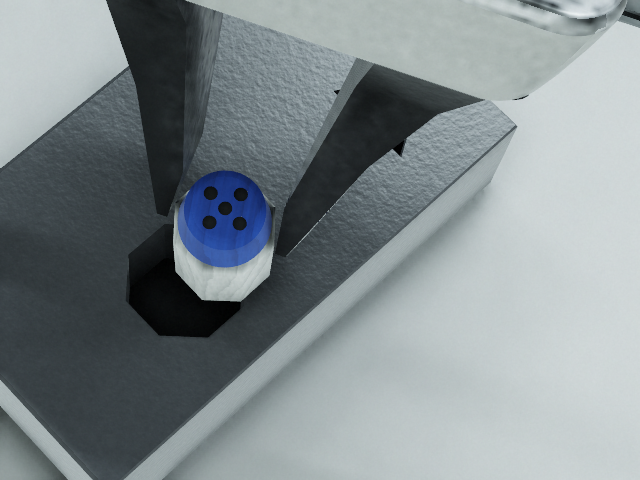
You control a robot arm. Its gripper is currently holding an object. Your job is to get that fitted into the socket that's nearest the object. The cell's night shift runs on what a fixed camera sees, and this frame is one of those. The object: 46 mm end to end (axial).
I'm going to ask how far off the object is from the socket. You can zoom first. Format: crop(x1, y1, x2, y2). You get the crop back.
crop(0, 70, 340, 410)
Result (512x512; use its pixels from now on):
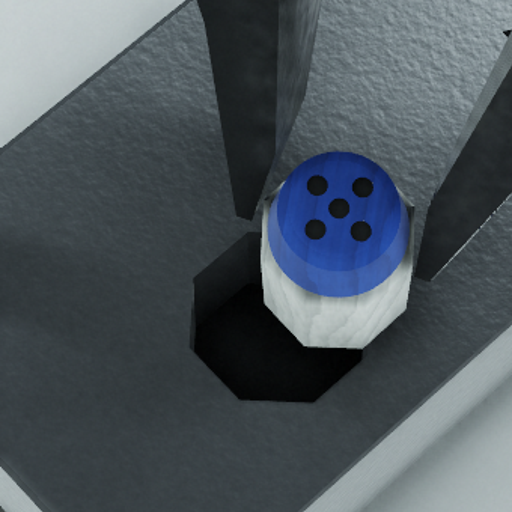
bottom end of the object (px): x=336, y=280
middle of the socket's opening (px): x=280, y=316
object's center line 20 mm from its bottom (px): x=337, y=251
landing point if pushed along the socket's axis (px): x=335, y=283

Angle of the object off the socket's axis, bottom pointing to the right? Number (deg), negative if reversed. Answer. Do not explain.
1

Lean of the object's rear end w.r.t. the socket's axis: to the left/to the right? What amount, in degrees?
1° left

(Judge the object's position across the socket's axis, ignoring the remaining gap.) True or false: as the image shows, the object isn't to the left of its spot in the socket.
True

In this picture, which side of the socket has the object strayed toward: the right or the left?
It has strayed toward the right.

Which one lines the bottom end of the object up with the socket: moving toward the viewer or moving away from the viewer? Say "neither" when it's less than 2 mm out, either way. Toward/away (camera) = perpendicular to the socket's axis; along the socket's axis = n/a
toward

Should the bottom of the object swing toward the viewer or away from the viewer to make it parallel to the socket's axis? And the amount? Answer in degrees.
7° toward

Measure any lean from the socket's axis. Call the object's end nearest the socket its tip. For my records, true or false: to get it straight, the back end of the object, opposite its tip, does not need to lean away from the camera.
False
